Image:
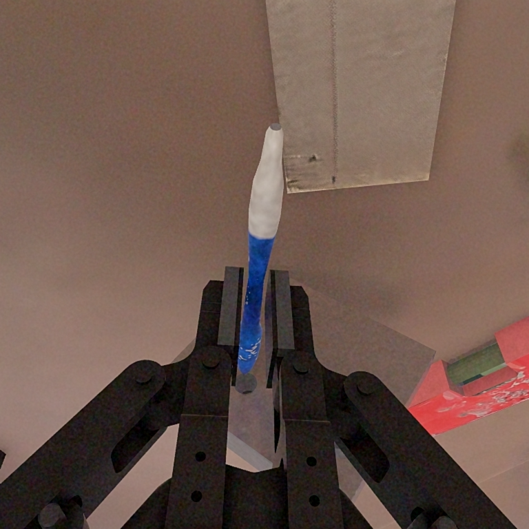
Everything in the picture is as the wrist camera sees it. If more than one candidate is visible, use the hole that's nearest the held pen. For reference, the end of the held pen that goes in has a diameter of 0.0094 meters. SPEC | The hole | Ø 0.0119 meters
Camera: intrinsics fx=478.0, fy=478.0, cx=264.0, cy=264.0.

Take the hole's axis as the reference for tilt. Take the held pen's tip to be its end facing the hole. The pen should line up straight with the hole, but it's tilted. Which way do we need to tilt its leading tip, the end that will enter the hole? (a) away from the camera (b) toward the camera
b

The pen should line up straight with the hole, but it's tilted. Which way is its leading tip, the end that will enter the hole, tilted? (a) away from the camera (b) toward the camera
a

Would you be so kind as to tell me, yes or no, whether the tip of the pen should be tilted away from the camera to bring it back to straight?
No

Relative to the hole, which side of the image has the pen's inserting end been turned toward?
Left

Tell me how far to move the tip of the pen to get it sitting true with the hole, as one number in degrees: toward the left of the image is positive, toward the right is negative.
-7°
